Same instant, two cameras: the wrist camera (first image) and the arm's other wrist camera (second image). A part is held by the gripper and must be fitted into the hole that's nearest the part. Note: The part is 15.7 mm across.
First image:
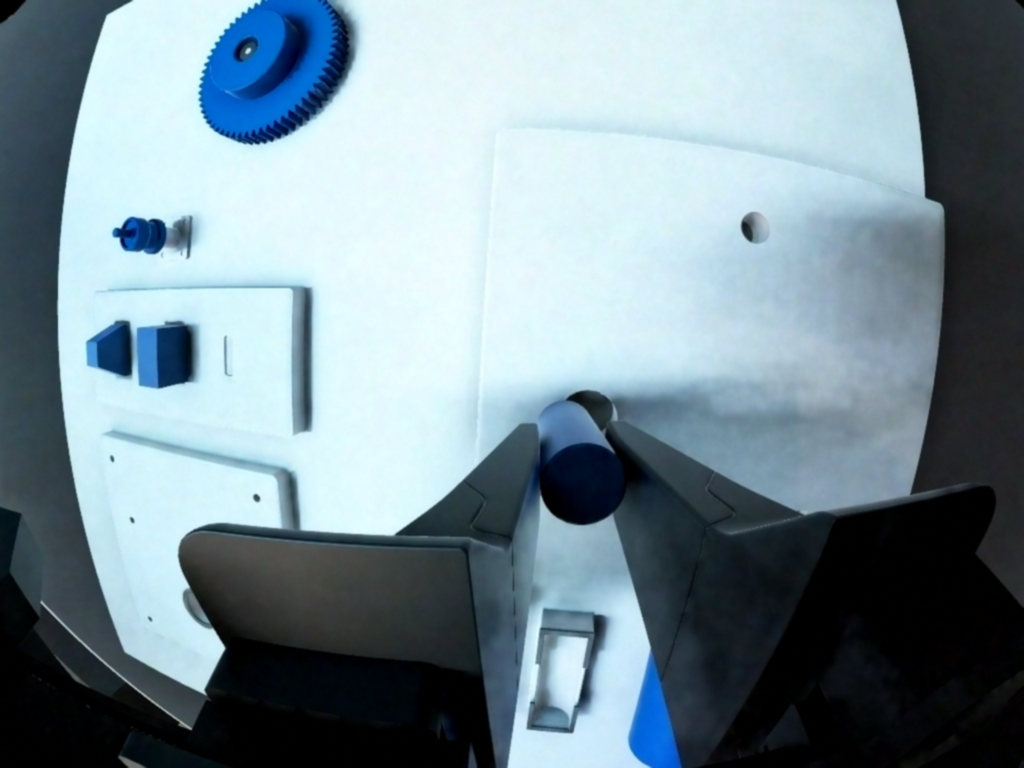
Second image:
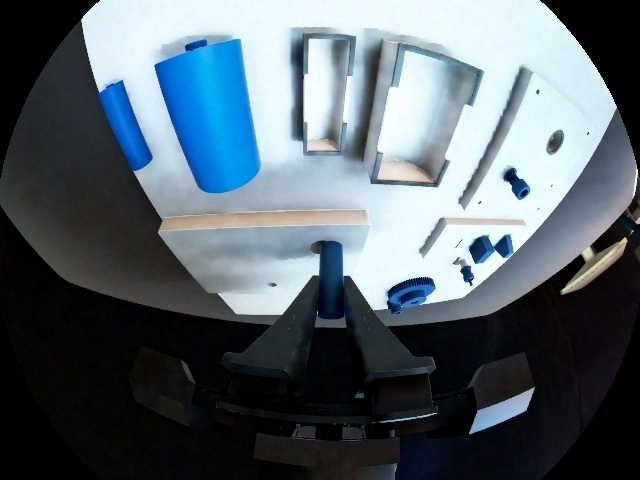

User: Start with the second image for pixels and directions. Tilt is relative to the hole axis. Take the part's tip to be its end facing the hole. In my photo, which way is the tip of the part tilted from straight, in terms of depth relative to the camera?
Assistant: Toward the camera

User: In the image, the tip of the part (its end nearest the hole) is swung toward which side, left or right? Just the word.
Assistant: right

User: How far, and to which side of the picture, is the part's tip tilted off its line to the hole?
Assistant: 5° to the right

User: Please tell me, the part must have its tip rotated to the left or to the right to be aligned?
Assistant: To the left.

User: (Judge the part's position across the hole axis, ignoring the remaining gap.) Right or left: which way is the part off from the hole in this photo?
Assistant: It's off to the right.

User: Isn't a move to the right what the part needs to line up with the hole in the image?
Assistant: No

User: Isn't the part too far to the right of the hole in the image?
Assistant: Yes

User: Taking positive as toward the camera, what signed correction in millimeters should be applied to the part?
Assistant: -2 mm

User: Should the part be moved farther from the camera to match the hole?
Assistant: Yes

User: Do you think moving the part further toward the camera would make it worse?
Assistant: Yes
